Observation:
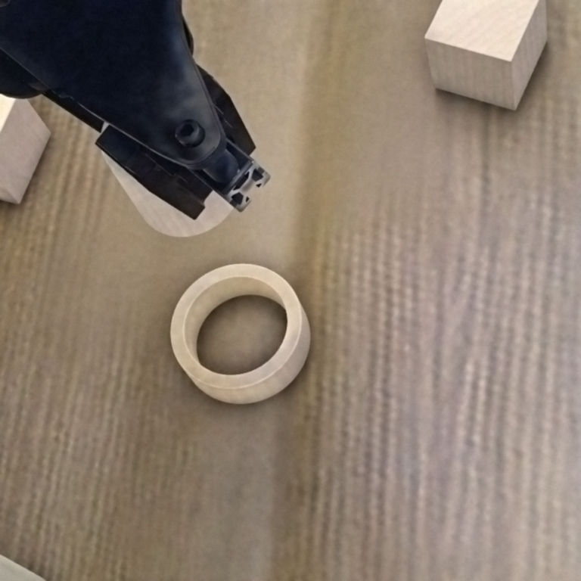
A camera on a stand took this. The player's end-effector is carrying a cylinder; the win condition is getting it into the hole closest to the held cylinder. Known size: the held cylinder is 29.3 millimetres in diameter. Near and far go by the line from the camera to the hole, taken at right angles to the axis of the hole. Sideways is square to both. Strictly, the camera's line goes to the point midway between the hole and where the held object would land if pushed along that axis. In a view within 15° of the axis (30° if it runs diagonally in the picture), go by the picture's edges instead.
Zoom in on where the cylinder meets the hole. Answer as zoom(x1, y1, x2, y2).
zoom(100, 90, 440, 430)
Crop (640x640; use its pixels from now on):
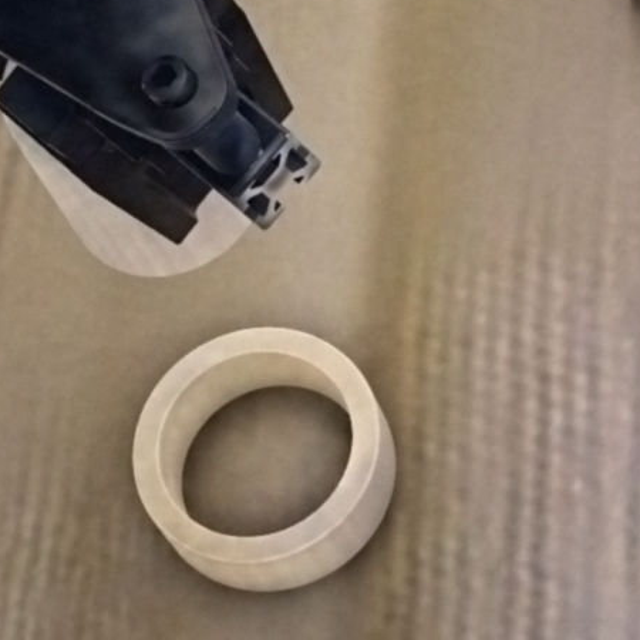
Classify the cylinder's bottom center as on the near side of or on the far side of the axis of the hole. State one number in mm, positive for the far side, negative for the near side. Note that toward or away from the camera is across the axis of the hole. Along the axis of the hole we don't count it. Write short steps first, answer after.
Bottom at (167, 186), hole at (254, 441)
Gap along the axis ≈ 60.9 mm
Pushed straight in, it lands at (266, 358)
Its miss has a component of 65.6 px to the far side
Scale that way ≈ 5.4 px/mm
Offset = 65.6 / 5.4 = 12.1 mm
Answer: +12.1
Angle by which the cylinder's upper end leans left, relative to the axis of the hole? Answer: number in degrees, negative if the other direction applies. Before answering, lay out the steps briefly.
Bottom at (167, 186)
10 mm back along its center line: (148, 152)
If it were straight, that would be at (148, 153)
The difference has a component of 0.0 px left
At about 7.11 px/mm, that's 0.0 / 7.11 = 0.0 mm
Its upper end leans asin(0.0 / 10) = 0° that way
Answer: 0
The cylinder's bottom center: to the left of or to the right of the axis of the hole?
Right
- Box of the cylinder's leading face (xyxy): [71, 99, 266, 277]
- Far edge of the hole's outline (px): (209, 365)
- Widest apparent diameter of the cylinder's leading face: 203 px
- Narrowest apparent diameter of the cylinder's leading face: 169 px
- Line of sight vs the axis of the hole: 26 degrees
